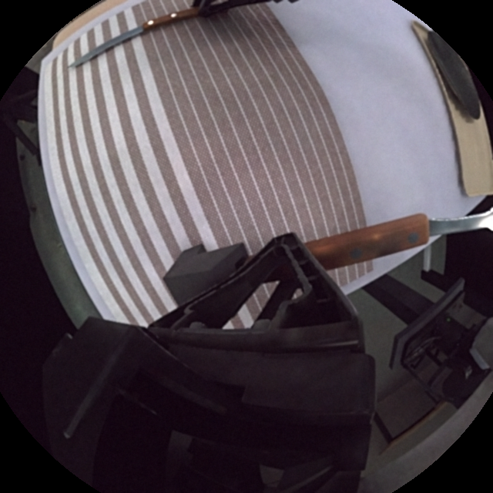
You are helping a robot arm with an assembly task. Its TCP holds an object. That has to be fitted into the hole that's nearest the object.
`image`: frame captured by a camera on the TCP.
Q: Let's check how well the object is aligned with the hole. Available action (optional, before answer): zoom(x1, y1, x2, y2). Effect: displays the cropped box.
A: zoom(190, 200, 330, 340)
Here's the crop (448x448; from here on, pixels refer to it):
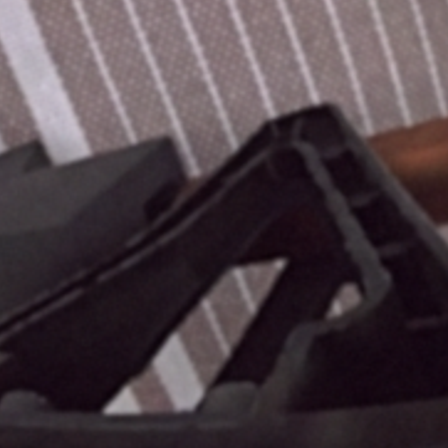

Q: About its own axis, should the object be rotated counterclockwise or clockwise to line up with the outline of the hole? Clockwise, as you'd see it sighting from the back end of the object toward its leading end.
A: clockwise

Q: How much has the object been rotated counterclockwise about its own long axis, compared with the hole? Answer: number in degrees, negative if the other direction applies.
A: 12

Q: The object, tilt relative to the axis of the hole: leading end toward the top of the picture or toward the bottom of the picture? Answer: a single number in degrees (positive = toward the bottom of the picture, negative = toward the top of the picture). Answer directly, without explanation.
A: 1

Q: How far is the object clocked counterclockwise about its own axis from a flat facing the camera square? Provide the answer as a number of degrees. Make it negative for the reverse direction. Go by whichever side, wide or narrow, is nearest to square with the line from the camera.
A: 35
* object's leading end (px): x=192, y=226
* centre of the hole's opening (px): x=175, y=229
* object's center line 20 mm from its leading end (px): x=293, y=206
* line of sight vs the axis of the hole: 55°
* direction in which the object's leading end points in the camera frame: [-0.81, 0.22, 0.54]
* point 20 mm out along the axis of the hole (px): x=275, y=212
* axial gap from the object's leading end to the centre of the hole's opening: 3 mm
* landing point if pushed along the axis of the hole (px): x=180, y=228
